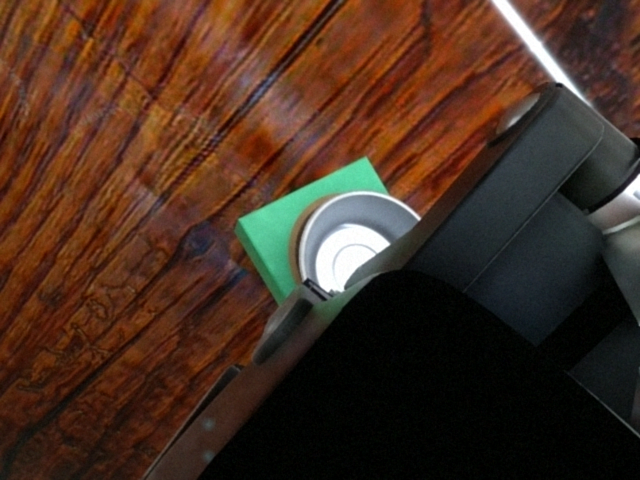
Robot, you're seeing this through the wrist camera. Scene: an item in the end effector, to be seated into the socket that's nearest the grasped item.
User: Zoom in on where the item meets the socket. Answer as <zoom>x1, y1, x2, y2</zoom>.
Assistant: <zoom>170, 160, 480, 470</zoom>
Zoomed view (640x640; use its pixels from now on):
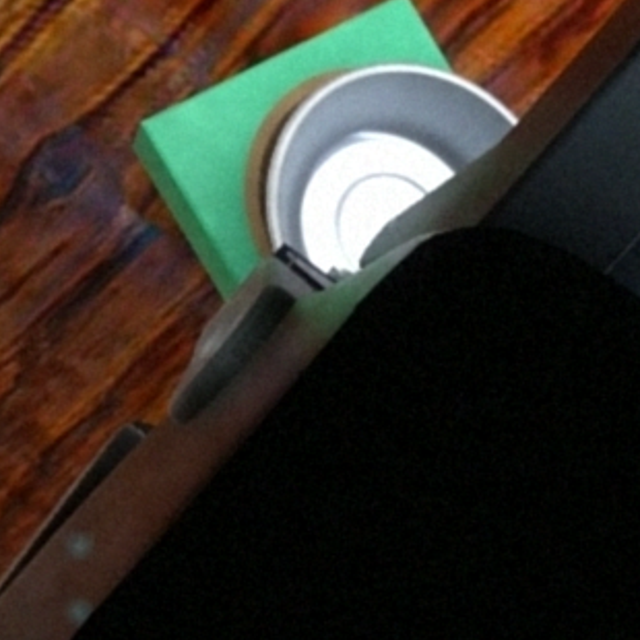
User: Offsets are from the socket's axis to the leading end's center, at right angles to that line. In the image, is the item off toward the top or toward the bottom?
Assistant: Bottom
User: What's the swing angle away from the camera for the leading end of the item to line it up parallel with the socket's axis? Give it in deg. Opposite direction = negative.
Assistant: -1
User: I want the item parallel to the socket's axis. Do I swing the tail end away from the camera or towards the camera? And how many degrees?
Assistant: 1° away
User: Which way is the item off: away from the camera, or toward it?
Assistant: toward
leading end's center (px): [390, 230]
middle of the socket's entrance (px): [374, 195]
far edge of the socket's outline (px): [470, 167]
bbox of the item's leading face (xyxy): [290, 133, 482, 338]
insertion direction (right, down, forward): [-0.35, 0.21, 0.91]
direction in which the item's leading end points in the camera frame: [-0.29, 0.32, 0.90]
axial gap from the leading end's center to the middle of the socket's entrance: 9.1 mm
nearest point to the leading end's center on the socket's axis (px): [390, 189]
